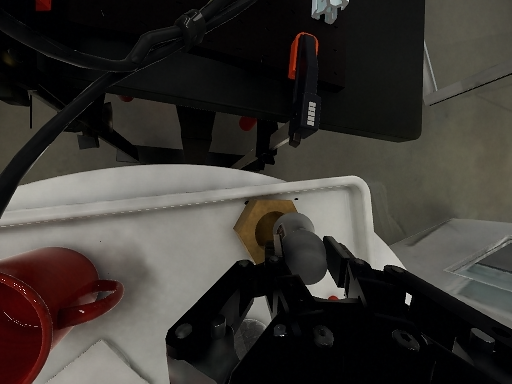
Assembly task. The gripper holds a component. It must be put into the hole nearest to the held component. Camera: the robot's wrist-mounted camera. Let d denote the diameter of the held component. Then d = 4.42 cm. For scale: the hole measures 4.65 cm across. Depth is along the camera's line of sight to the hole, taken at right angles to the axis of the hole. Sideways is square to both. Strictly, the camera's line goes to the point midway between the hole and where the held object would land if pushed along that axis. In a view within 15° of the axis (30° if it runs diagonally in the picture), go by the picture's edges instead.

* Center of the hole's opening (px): [275, 232]
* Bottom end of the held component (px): [293, 231]
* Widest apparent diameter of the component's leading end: 42 px
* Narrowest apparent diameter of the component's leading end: 39 px
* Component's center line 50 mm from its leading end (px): [302, 255]
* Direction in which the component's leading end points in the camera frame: [0.04, -0.17, 0.98]
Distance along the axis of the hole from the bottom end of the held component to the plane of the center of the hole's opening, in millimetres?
Unclear at this size: probably 2 to 25 mm. A closer look would help.
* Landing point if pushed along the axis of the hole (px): [288, 229]
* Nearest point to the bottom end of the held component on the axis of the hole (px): [279, 234]
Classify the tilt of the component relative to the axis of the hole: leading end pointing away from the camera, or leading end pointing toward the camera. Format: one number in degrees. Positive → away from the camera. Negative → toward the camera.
13
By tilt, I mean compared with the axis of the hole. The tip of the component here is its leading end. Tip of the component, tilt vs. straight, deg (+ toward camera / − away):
-13°
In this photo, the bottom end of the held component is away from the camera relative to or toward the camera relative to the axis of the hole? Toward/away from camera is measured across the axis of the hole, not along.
Away
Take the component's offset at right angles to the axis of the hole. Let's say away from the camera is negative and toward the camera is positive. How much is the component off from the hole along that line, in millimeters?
-14 mm
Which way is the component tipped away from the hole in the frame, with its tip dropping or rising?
rising
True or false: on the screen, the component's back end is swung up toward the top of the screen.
False
